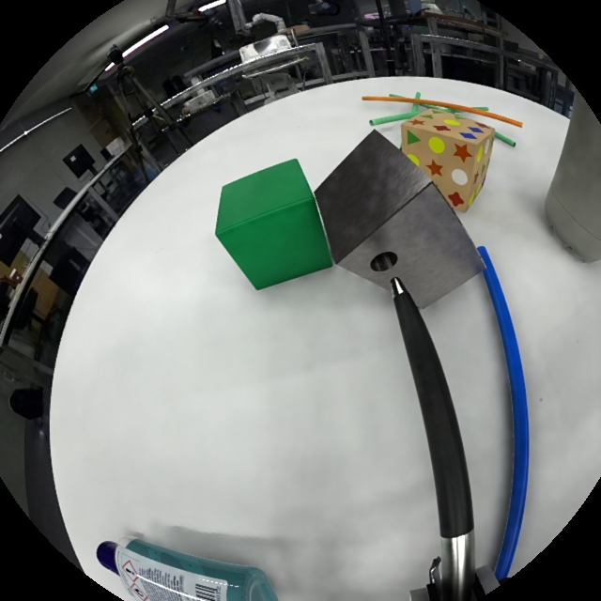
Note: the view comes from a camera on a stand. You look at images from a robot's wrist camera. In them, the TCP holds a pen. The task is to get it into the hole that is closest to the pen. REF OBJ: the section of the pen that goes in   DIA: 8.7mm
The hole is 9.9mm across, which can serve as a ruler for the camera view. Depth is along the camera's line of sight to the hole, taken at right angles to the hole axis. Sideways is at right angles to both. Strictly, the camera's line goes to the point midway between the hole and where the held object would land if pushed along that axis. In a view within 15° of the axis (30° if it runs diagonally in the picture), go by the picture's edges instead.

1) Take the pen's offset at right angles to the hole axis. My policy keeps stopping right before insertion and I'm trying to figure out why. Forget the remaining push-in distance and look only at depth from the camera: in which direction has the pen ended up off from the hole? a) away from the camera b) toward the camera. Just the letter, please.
a
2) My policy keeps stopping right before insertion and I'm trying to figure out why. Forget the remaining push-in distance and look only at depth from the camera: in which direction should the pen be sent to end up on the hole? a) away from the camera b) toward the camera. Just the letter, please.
b
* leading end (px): (394, 279)
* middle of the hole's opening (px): (384, 262)
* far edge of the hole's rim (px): (387, 269)
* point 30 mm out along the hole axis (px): (415, 345)
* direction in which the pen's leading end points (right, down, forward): [-0.11, -0.82, 0.56]
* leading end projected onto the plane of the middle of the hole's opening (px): (387, 263)
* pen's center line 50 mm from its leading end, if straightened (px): (444, 438)
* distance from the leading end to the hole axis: 2 mm
